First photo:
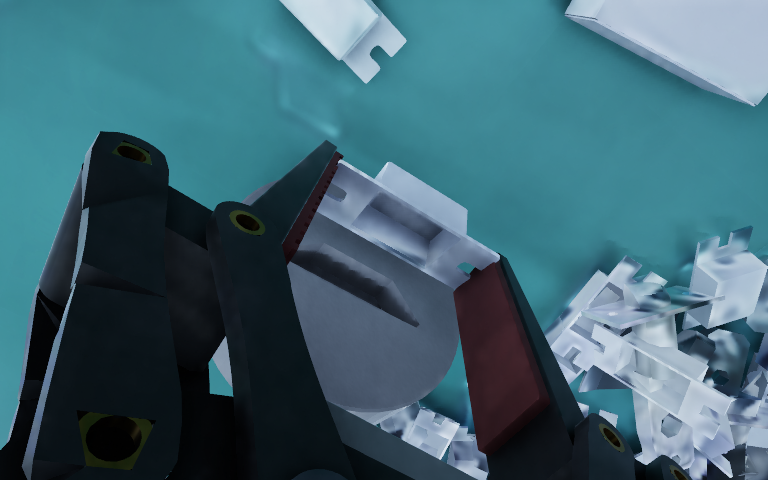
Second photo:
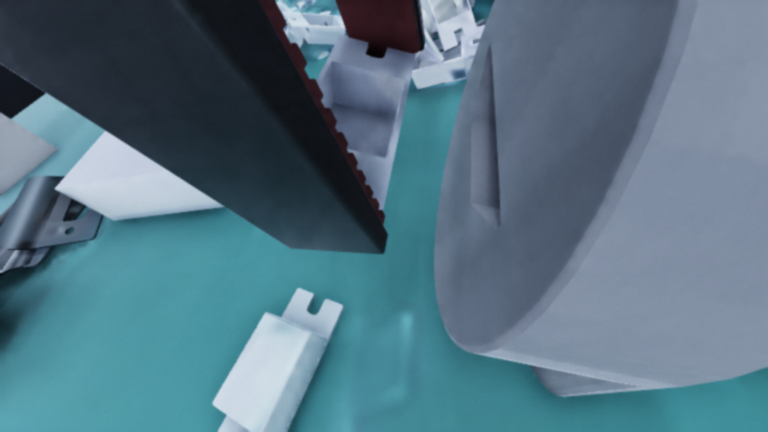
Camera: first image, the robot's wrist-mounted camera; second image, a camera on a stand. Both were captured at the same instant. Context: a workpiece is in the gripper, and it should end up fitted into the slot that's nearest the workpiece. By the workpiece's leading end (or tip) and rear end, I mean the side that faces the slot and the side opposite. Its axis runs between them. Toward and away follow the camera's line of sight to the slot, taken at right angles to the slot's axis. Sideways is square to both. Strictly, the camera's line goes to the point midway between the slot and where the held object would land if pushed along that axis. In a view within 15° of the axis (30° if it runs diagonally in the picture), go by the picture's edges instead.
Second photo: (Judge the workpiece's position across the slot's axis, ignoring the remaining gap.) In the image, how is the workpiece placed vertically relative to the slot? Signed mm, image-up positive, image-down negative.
-3.9 mm
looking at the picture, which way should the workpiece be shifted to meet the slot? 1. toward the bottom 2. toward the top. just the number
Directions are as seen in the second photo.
2
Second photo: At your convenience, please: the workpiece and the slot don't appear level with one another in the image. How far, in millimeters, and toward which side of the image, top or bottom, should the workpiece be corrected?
Toward the top, 3.9 mm
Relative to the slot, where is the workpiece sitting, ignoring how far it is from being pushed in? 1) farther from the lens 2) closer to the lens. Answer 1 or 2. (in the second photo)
1
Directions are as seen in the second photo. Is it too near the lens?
No
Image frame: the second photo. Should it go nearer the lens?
Yes
